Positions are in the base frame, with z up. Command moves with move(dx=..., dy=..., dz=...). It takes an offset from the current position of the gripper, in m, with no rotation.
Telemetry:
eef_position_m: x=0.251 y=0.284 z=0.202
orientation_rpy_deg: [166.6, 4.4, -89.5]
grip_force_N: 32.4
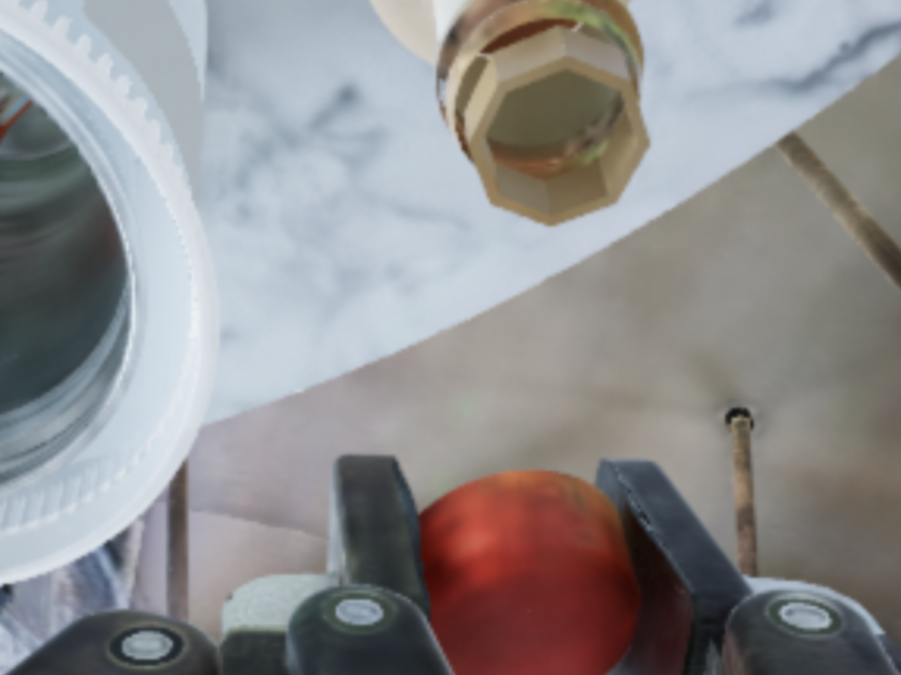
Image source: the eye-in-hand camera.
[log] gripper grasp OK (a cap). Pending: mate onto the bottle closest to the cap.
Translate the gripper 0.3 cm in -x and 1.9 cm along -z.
move(dx=-0.003, dy=0.000, dz=-0.019)
